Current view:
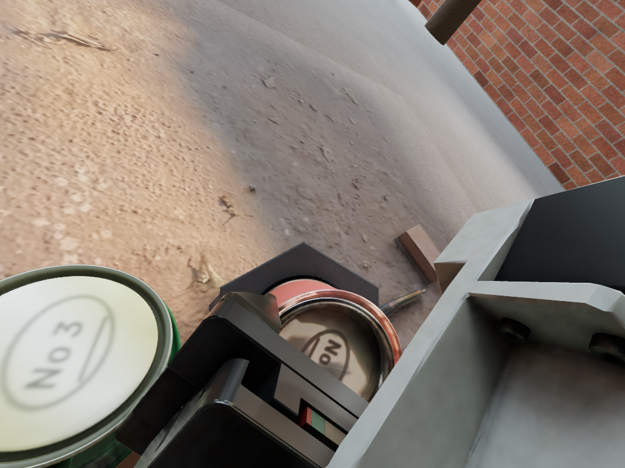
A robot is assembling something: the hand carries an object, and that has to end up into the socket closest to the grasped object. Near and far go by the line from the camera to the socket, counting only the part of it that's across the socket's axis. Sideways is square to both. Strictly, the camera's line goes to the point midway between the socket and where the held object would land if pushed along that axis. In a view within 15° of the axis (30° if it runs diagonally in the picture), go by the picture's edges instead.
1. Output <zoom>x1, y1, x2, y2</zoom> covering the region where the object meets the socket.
<zoom>210, 260, 410, 460</zoom>
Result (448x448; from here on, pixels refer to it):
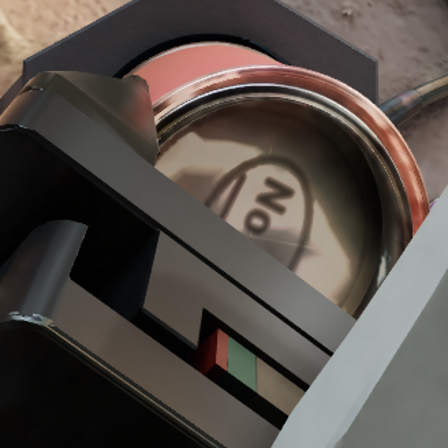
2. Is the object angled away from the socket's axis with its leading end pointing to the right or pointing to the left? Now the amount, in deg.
Left, 1°
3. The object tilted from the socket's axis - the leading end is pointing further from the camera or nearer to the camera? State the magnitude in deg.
Nearer, 3°
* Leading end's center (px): [207, 169]
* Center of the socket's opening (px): [207, 167]
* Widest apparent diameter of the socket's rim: 279 px
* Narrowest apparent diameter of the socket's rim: 257 px
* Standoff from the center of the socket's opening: 4 mm
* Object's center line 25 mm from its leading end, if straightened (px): [218, 192]
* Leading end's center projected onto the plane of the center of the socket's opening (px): [206, 166]
